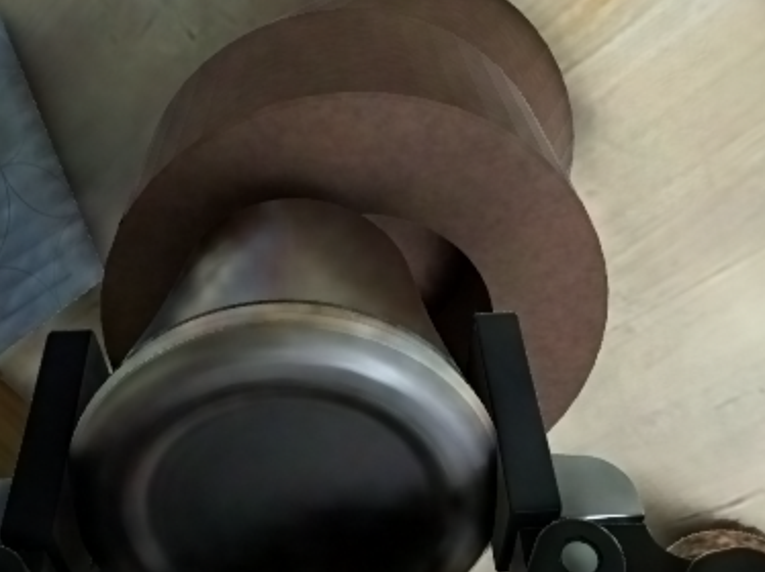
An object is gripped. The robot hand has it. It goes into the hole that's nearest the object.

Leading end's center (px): (297,303)
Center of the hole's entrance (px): (356,333)
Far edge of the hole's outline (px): (357,437)
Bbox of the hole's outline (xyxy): [219, 214, 493, 435]
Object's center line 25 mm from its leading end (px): (294,374)
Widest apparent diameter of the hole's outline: 274 px
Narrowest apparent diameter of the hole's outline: 221 px
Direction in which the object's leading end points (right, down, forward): [-0.03, -0.50, 0.87]
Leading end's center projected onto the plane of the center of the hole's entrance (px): (298,272)

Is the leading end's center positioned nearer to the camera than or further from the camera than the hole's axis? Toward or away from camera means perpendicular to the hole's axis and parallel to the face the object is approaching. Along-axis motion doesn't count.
Nearer

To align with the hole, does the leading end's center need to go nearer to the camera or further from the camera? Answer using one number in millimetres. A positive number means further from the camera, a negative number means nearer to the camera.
+16.8

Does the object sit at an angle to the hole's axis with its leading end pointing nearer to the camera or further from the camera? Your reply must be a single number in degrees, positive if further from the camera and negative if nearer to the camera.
+2.8

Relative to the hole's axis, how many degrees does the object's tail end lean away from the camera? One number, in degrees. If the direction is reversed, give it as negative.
-2.8
